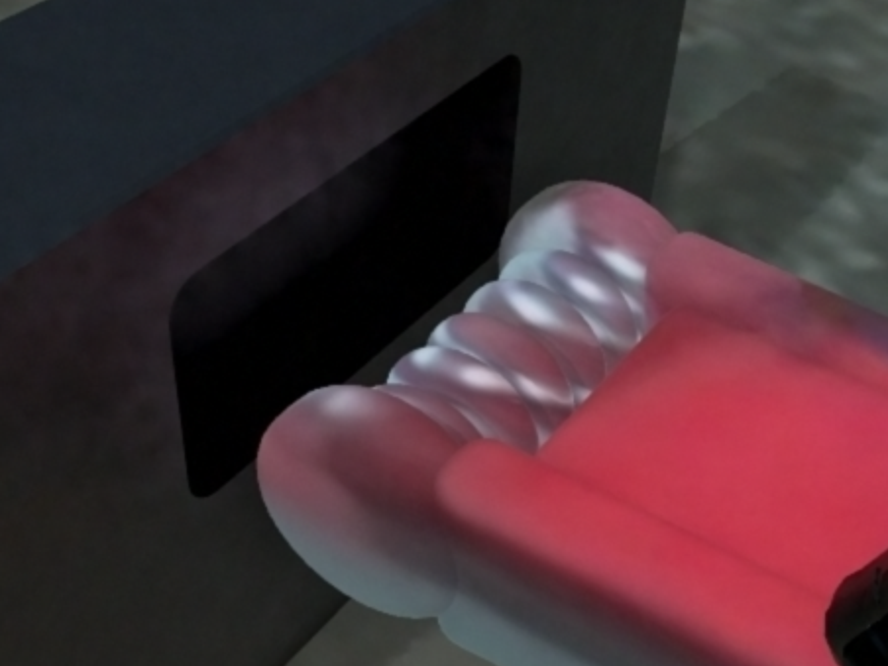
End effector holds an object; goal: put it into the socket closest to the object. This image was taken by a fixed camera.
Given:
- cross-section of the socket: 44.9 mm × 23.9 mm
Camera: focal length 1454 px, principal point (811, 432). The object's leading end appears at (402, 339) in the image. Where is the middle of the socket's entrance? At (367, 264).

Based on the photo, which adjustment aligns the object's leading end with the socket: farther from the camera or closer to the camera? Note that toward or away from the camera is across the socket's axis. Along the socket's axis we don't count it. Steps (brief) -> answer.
Leading end at (402, 339), socket at (367, 264)
Gap along the axis ≈ 2.8 mm
Pushed straight in, it lands at (377, 325)
Its miss has a component of 37.6 px farther from the camera
Scale that way ≈ 5.3 px/mm
Offset = 37.6 / 5.3 = 7.1 mm
Answer: Closer
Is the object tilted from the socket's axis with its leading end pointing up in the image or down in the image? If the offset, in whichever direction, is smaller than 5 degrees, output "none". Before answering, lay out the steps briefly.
Leading end at (402, 339)
30 mm back along its center line: (690, 474)
If it were straight, that would be at (688, 488)
The difference has a component of 13.5 px up in the image
At about 11.52 px/mm, that's 13.5 / 11.52 = 1.2 mm
Its back end leans asin(1.2 / 30) = 2° that way, so its leading end points down in the image
Answer: none
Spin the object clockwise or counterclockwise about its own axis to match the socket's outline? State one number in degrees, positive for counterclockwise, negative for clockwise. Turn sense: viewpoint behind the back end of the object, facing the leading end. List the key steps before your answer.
Across its leading end, its midline runs from (244, 478) to (530, 226)
Matched to the socket, that would run from (244, 473) to (529, 230)
So it's rolled about 1° counterclockwise
Answer: -1
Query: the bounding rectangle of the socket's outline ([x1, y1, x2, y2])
[164, 43, 524, 513]
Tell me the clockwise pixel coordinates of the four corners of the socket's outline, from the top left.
(164, 293), (524, 43), (505, 244), (191, 513)
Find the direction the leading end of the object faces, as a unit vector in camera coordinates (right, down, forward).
[-0.89, -0.40, 0.21]
